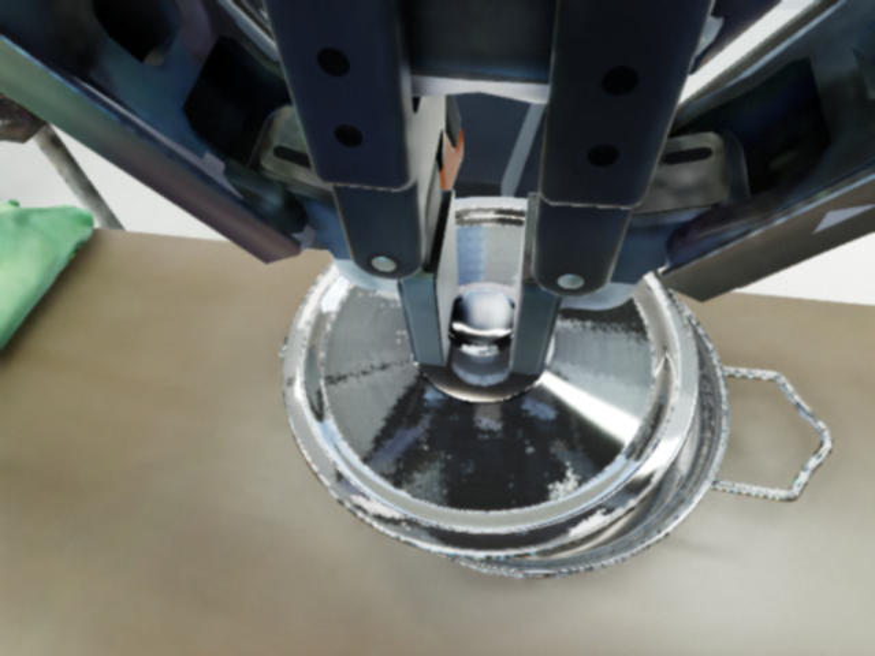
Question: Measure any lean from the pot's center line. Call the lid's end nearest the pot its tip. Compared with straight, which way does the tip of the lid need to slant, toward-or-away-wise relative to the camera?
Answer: Toward the camera

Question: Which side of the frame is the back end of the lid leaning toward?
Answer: Right

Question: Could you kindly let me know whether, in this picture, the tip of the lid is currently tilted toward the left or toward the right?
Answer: The tip is tilted toward the left.

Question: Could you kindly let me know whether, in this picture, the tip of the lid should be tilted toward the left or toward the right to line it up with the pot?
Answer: The tip should be tilted toward the right.

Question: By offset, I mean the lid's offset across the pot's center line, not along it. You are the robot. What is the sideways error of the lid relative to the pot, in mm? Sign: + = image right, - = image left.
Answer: -9.8 mm

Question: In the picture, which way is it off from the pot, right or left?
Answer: left

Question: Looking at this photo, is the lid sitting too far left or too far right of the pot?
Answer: It's sitting too far left.
